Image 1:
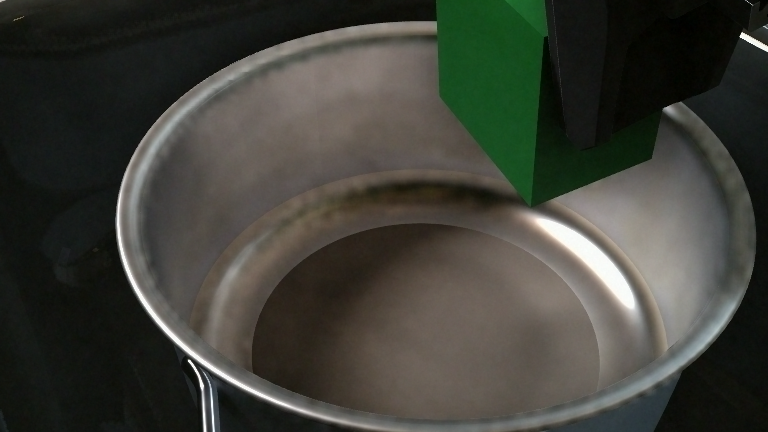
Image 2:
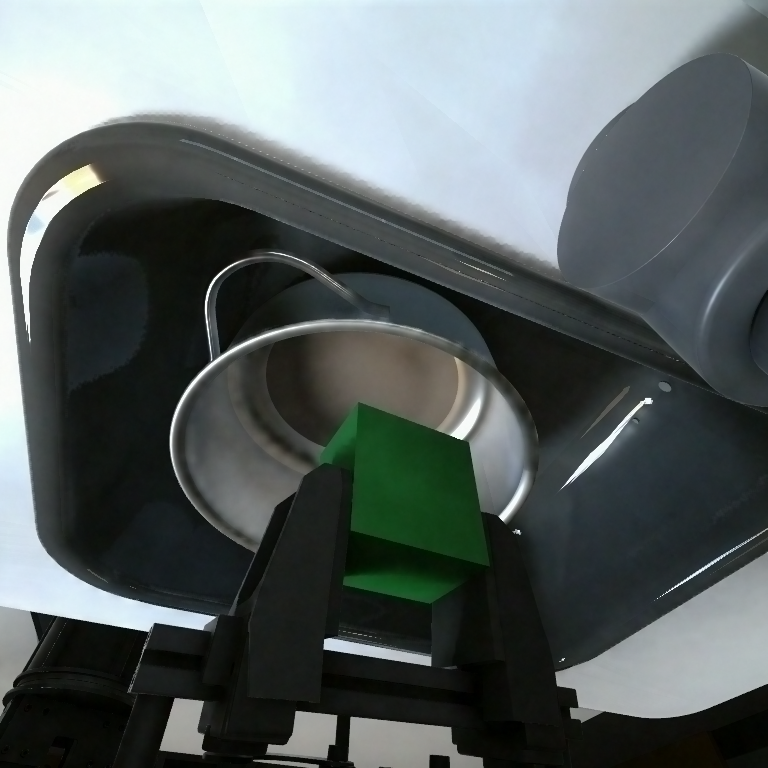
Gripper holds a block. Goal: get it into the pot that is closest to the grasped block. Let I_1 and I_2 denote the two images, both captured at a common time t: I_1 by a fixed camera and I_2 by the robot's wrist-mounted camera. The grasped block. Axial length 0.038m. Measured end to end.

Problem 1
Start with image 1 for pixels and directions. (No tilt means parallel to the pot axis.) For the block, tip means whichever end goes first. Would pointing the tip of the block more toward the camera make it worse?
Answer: No
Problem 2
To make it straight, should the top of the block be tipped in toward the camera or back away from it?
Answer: It should be tipped 6 degrees back away from the camera.
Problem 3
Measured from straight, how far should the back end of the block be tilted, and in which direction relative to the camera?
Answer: 6°, away from the camera
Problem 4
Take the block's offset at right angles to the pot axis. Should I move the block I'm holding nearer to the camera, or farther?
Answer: I should move it nearer.
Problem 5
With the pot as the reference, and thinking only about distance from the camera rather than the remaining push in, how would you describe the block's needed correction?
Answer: Closer to the camera
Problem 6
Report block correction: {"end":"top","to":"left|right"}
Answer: {"end":"top","to":"right"}
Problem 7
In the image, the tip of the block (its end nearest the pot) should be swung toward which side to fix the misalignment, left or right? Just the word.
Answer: left
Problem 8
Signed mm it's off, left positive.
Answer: -20.7 mm
